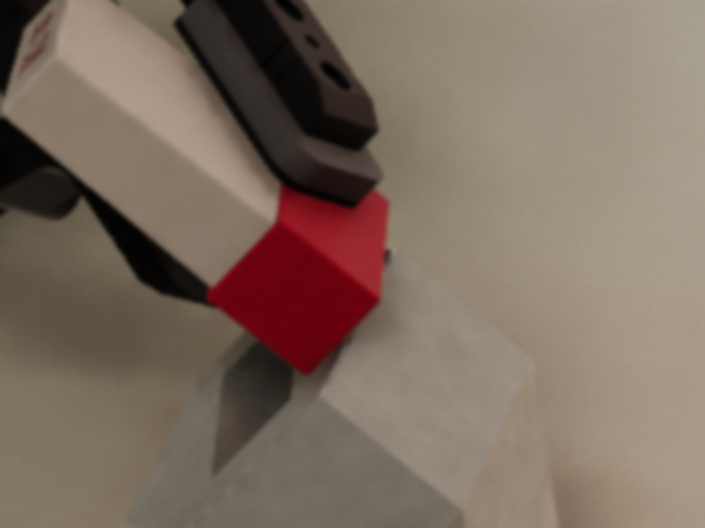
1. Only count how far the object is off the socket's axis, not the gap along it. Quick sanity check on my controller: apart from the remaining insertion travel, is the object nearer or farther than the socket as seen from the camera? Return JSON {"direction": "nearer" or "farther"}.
{"direction": "nearer"}

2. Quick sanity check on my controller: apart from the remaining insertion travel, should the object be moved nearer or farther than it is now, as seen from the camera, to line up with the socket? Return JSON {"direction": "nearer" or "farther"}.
{"direction": "farther"}

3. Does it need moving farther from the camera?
Yes.

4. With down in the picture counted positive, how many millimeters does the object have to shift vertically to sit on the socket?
21.7 mm

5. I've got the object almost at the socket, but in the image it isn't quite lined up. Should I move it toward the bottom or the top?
bottom
